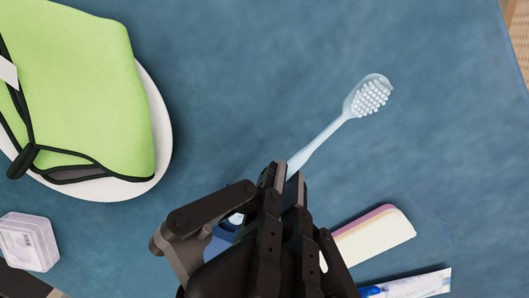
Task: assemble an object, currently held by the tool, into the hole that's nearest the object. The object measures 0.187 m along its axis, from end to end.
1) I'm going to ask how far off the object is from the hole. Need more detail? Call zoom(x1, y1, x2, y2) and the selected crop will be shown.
zoom(170, 190, 270, 290)
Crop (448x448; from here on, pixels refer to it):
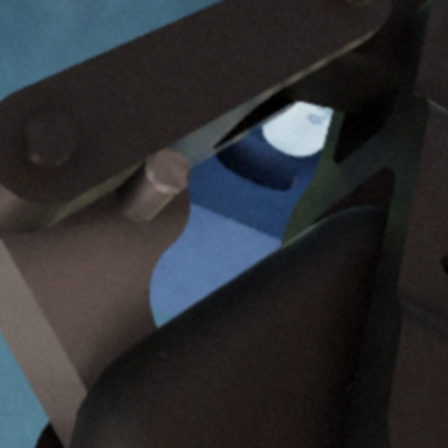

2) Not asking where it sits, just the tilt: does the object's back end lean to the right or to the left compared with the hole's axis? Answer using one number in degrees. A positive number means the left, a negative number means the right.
-14

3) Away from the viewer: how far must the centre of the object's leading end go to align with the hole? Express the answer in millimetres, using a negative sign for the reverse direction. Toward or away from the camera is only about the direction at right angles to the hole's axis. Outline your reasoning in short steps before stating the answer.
Leading end at (276, 143), hole at (257, 160)
Gap along the axis ≈ 1.6 mm
Pushed straight in, it lands at (273, 148)
Its miss has a component of 18.7 px away from the viewer
Scale that way ≈ 3.23 px/mm
Offset = 18.7 / 3.23 = 5.8 mm
Answer: -5.8

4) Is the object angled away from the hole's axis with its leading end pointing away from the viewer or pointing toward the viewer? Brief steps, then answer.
Leading end at (276, 143)
10 mm back along its center line: (299, 124)
If it were straight, that would be at (293, 113)
The difference has a component of 5.0 px toward the viewer
At about 3.09 px/mm, that's 5.0 / 3.09 = 1.6 mm
Its back end leans asin(1.6 / 10) = 9° that way, so its leading end points away from the viewer
Answer: Away
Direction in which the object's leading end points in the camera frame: [-0.58, 0.61, 0.54]
